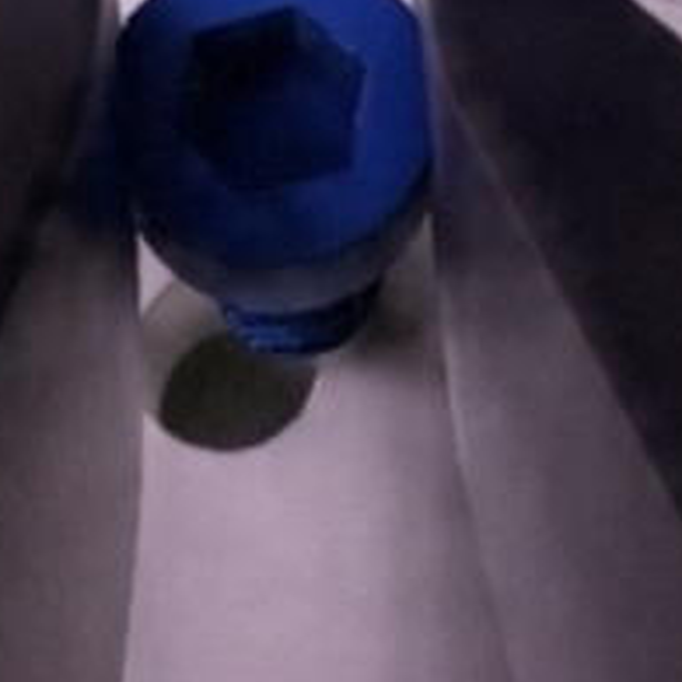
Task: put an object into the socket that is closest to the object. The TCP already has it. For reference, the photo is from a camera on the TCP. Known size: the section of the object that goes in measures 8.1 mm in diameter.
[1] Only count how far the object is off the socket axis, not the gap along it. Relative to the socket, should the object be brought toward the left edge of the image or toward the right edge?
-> It should be brought toward the left edge.

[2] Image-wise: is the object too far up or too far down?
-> Too far up

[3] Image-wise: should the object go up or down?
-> Down

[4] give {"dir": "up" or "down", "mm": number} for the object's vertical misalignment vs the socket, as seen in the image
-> {"dir": "up", "mm": 3}
